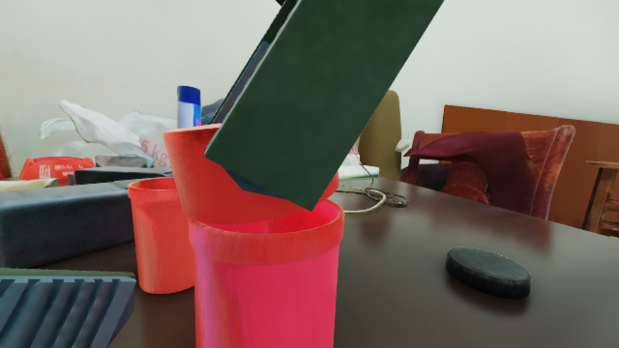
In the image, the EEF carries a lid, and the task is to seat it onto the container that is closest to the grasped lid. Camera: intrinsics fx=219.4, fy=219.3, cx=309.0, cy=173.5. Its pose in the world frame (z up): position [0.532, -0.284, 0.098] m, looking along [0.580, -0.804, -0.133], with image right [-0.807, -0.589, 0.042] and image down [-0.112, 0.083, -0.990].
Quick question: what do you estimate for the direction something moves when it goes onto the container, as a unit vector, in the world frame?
[0.00, 0.00, -1.00]
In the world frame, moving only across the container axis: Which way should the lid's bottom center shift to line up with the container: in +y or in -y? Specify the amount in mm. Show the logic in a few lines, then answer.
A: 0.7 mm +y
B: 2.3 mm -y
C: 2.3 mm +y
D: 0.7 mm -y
Move right ≈ 2.1 mm, along [-0.69, -0.73, 0.00]
Move away from the camera ≈ -5.5 mm, along [0.73, -0.69, 0.00]
y: 2.1 × -0.73 + -5.5 × -0.69 = 2.3 mm
Answer: C
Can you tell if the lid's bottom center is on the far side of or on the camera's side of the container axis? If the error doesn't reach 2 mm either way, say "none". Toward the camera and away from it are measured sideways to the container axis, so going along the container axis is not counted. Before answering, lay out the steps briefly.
Bottom at x=265, y=186, container at x=271, y=206
Gap along the axis ≈ 5.4 mm
Pushed straight on, it lands at x=264, y=201
Its miss has a component of 4.4 px away from the camera
Scale that way ≈ 0.8 px/mm
Offset = 4.4 / 0.8 = 5.5 mm
Answer: Far side
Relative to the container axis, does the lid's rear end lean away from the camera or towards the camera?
Towards
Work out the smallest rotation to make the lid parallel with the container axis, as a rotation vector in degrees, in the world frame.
[12, -2, 0]
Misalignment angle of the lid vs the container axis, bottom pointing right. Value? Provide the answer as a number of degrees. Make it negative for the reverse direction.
10
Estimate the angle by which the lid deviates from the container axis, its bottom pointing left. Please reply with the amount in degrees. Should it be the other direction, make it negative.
-10
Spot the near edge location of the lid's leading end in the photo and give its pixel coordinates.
x=265, y=220
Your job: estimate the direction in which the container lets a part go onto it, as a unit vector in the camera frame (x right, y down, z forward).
[-0.04, 0.99, 0.13]
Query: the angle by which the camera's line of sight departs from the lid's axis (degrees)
72°
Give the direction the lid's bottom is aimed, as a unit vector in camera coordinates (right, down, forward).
[0.10, 0.95, 0.28]
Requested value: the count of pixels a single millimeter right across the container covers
3.1
